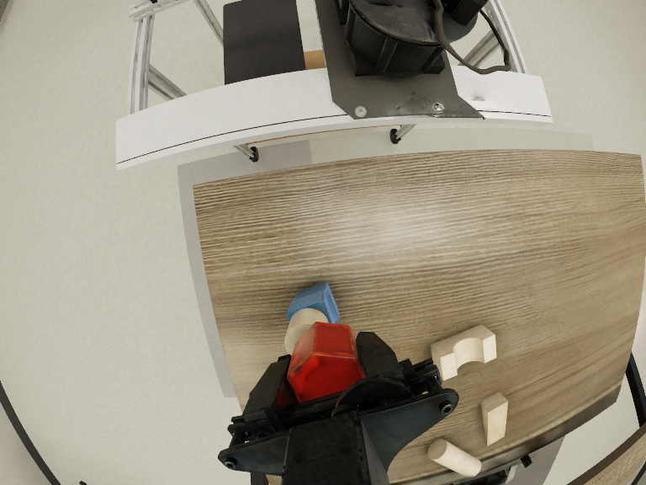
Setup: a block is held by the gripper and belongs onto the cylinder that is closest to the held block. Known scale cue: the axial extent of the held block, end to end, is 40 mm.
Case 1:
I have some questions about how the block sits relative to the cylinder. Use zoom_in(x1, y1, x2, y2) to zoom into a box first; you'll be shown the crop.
zoom_in(220, 290, 380, 450)
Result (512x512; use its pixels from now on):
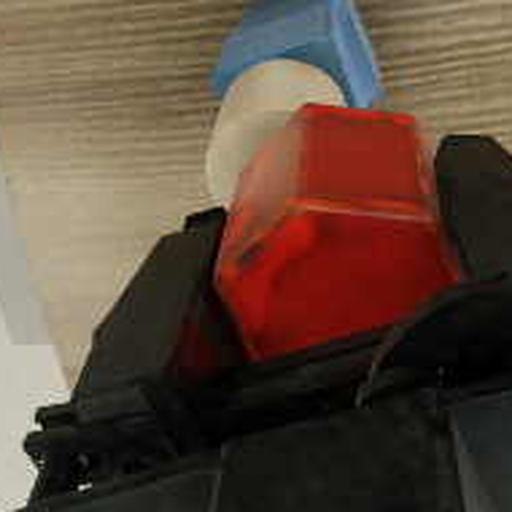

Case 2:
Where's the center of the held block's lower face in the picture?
[342, 188]

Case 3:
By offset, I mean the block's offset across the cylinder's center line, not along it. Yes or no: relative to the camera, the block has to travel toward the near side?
Yes

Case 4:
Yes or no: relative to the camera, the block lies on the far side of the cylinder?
Yes

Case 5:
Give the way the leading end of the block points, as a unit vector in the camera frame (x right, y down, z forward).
[0.01, -0.11, 0.99]

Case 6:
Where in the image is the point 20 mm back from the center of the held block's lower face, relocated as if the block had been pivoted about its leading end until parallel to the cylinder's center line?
[343, 238]

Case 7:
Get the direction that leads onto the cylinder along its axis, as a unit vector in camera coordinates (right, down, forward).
[0.00, -0.10, 1.00]

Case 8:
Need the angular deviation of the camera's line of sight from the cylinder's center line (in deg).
26

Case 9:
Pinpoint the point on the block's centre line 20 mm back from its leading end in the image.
[343, 239]

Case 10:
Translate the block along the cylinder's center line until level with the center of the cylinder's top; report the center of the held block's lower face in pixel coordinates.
[342, 186]

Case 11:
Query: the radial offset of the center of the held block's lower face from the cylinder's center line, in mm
12.9
